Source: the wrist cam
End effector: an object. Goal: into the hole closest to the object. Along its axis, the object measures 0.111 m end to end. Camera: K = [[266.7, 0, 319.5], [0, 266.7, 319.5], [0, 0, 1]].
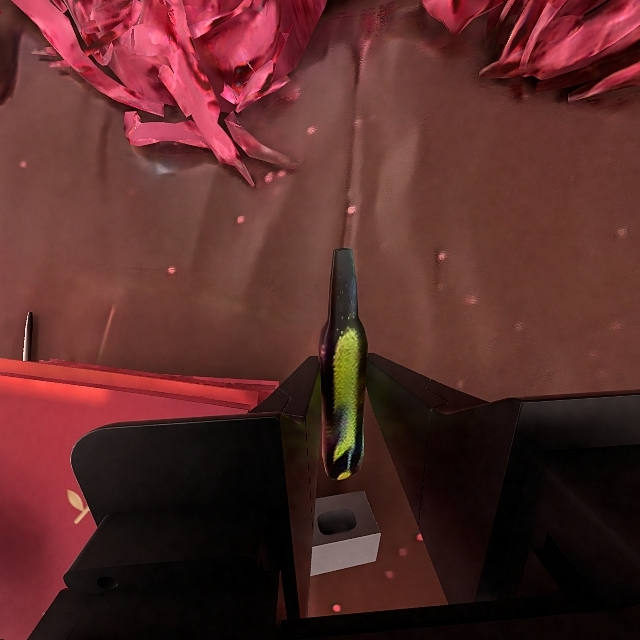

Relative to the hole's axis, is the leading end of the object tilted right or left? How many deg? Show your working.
Leading end at (342, 474)
50 mm back along its center line: (343, 397)
If it were straight, that would be at (352, 389)
The difference has a component of 7.8 px left
At about 2.36 px/mm, that's 7.8 / 2.36 = 3.3 mm
Its tail end leans asin(3.3 / 50) = 4° that way, so its leading end points right
So: right, 4 degrees
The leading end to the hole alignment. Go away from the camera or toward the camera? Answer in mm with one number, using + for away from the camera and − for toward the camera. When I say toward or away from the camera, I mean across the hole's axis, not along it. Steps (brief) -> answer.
Leading end at (342, 474), hole at (336, 521)
Gap along the axis ≈ 33.6 mm
Pushed straight in, it lands at (337, 521)
Its miss has a component of 0.5 px toward the camera
Scale that way ≈ 1.9 px/mm
Offset = 0.5 / 1.9 = 0.3 mm
So: 0.3
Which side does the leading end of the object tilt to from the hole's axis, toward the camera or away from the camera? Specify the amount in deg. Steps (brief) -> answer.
If it were straight, the object would be seen about 41° from end-on
It's seen about 34° from end-on
Its tail end leans 41 - 34 = 7° toward the camera, so its leading end points away from the camera
So: away, 7 degrees
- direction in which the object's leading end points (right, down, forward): [0.03, 0.90, 0.43]
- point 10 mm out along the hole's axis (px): (338, 507)
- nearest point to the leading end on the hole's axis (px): (341, 474)
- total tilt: 8 degrees
